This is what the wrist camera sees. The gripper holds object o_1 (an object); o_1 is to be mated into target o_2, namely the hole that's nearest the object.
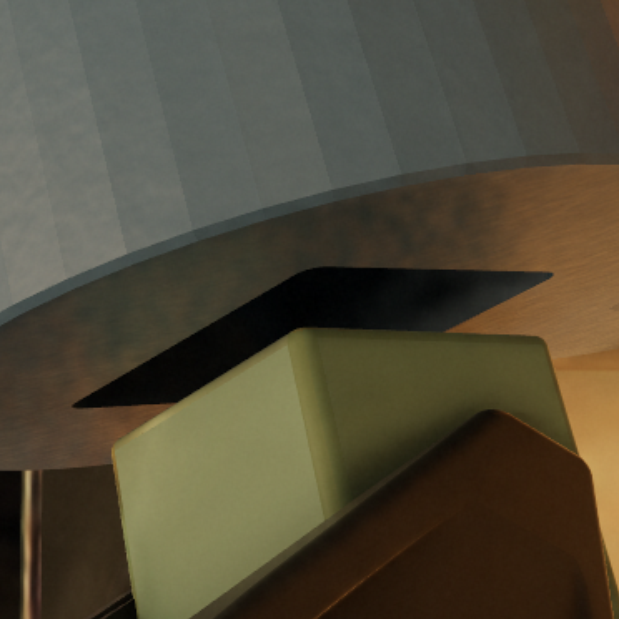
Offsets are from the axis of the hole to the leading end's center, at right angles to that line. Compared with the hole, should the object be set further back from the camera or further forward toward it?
Further forward
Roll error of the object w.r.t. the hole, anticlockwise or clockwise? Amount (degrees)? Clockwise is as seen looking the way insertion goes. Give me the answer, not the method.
5° anticlockwise
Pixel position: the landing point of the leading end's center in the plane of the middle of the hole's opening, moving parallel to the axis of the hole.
[314, 345]
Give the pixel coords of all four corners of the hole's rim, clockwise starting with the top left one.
[61, 410], [309, 266], [563, 271], [320, 394]
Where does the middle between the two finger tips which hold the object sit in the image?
[394, 494]
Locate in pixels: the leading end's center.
[325, 387]
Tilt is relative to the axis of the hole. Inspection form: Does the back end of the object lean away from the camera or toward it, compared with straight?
The back end leans 3° toward the camera.
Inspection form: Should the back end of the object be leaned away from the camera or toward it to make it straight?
The back end should be leaned 3° away from the camera.
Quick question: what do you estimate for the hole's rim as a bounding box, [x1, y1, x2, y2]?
[61, 266, 563, 410]
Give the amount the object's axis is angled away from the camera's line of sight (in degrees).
75
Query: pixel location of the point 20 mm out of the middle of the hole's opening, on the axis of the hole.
[376, 563]
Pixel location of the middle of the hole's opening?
[315, 340]
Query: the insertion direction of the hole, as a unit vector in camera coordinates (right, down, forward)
[-0.26, -0.88, 0.39]
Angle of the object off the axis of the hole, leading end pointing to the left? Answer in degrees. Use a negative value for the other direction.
-3
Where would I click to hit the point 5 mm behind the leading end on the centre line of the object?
[337, 441]
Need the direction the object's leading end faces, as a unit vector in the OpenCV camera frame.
[-0.21, -0.87, 0.44]
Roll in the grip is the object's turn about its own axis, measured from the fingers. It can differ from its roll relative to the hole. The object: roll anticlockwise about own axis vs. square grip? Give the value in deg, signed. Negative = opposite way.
4
